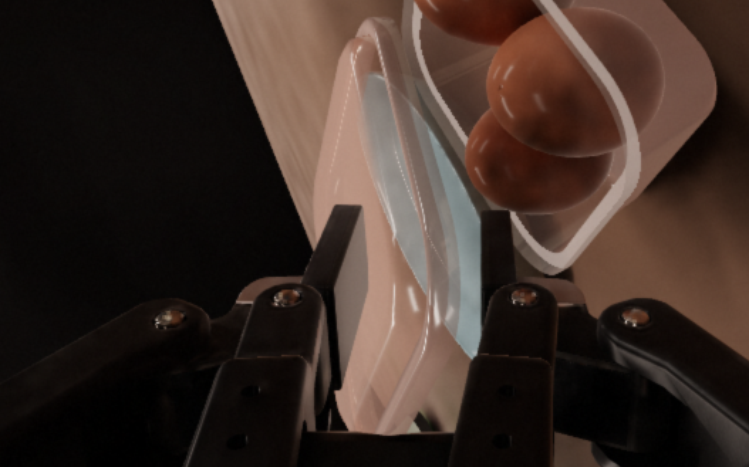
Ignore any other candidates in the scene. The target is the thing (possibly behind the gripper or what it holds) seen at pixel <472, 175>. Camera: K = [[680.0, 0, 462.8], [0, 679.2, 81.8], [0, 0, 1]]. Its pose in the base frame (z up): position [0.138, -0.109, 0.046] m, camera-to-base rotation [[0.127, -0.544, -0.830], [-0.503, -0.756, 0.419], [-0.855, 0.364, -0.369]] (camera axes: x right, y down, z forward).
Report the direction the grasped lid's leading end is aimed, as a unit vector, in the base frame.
[-0.19, -0.33, -0.93]

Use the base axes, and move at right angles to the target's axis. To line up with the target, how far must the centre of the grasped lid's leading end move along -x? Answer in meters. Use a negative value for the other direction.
-0.005

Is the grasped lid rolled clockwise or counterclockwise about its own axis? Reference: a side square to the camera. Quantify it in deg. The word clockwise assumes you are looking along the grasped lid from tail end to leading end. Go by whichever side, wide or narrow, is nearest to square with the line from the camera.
Counterclockwise, 33°

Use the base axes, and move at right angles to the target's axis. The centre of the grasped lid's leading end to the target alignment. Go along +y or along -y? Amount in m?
+y, 0.001 m

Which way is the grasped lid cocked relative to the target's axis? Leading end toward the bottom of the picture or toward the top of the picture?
Down

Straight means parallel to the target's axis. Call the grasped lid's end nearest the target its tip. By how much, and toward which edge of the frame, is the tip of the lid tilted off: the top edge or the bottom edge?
22° toward the bottom edge

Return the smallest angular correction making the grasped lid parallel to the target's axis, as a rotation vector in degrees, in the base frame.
[19, -11, 0]

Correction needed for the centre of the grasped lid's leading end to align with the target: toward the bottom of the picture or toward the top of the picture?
Up

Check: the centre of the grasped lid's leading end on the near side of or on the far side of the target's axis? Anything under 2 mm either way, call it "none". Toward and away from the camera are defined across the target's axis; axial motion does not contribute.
Far side

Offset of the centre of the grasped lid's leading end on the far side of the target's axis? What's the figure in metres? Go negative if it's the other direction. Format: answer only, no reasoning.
0.004
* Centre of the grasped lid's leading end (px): [383, 228]
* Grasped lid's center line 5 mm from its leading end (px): [367, 230]
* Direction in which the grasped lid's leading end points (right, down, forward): [0.93, 0.02, 0.36]
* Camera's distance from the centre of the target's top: 21.0 cm
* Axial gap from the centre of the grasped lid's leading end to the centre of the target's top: 0.031 m
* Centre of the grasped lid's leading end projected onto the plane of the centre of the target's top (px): [472, 185]
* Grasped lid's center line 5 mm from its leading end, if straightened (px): [368, 236]
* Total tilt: 22°
